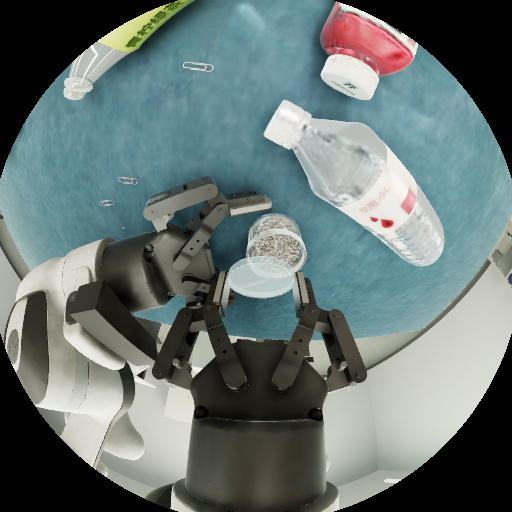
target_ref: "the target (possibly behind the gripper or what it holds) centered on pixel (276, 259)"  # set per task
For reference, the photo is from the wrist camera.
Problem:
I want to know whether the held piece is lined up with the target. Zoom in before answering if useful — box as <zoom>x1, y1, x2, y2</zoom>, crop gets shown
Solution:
<zoom>160, 160, 330, 330</zoom>
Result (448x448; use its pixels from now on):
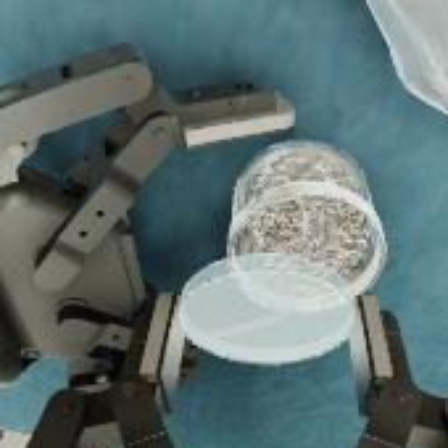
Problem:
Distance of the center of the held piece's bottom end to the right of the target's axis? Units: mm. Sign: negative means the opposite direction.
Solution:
-15
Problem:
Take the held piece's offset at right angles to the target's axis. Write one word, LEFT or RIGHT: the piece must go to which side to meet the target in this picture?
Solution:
RIGHT
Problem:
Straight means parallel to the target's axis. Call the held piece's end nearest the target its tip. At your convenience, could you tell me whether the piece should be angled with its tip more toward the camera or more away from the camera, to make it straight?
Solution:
Away
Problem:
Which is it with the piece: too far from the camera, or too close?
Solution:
Too far from the camera, 10 mm.
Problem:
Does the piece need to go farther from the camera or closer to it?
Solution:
Closer to the camera, by 10 mm.
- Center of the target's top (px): (307, 261)
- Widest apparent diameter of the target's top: 159 px
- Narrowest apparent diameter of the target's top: 121 px
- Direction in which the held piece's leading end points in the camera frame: [0.03, -0.77, 0.64]
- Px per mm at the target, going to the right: 2.8
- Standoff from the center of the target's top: 13 mm
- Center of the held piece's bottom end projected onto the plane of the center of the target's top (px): (267, 283)
